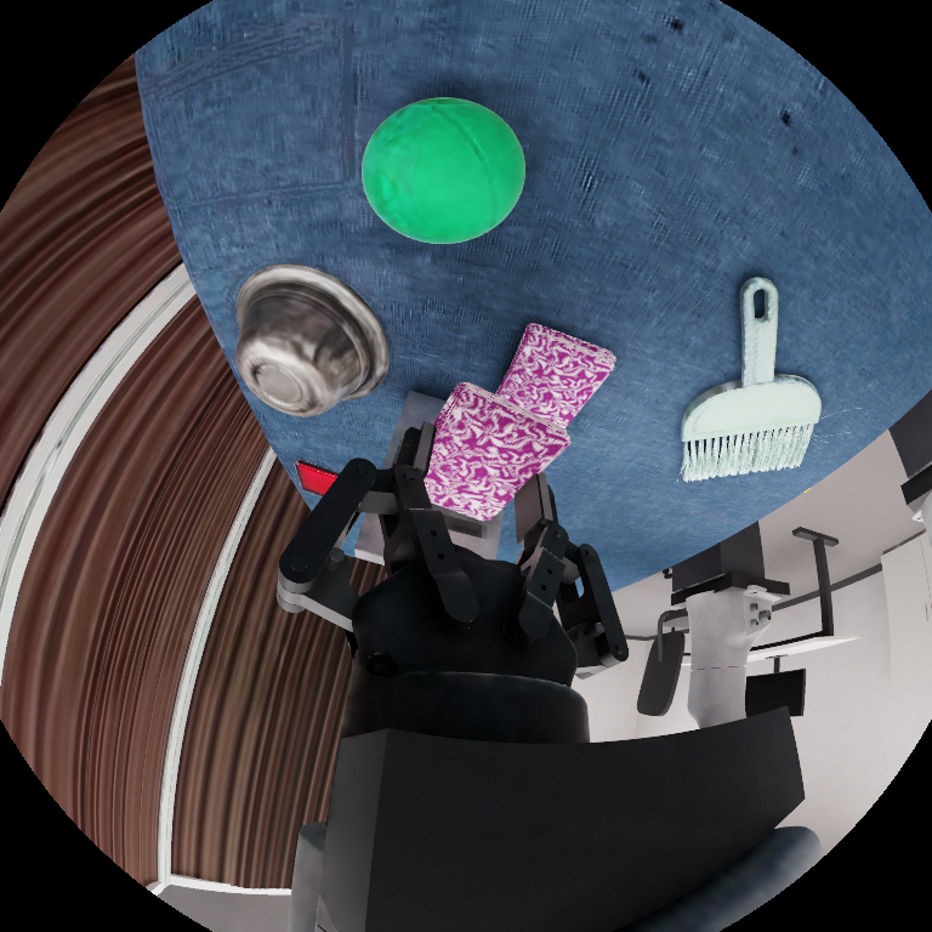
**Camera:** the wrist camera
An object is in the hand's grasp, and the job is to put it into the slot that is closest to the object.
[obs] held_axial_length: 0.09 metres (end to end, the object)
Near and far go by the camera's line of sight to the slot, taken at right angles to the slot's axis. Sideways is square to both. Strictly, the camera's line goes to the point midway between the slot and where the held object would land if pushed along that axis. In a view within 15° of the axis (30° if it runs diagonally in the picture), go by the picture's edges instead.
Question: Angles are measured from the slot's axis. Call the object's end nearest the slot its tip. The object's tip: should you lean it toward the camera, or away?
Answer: away
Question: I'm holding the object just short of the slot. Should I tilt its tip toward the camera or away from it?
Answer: Away from the camera.
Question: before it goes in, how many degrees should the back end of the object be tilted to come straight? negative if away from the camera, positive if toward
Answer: +12.5°
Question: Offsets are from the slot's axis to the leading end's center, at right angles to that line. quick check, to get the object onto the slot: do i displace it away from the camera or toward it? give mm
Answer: toward the camera, 4.9 mm
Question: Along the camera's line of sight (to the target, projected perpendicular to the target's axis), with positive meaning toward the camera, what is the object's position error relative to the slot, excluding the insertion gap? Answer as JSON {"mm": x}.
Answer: {"mm": -4.9}
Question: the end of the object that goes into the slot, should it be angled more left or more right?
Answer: right
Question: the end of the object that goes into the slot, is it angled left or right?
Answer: left
